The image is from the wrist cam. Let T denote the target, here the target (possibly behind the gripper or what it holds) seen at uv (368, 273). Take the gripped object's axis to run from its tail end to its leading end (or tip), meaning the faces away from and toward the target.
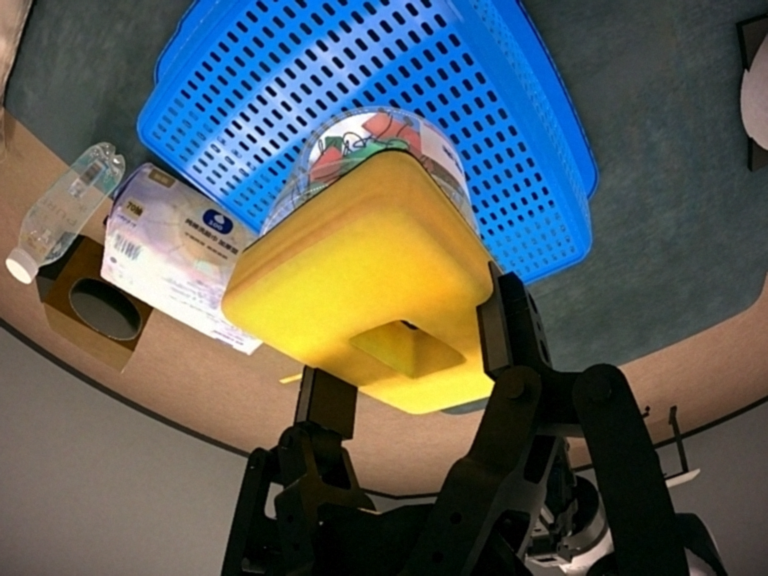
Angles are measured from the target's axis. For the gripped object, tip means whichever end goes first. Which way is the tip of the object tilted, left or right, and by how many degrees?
Left, 2.5 degrees
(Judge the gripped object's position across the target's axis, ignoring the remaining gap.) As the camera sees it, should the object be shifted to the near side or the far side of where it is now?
the far side
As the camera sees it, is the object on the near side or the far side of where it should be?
the near side
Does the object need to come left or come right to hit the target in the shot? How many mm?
Left, 16.3 mm
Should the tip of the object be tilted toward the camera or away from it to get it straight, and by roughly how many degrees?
Away from the camera, 2.0°
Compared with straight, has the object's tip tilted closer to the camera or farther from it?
Closer to the camera.
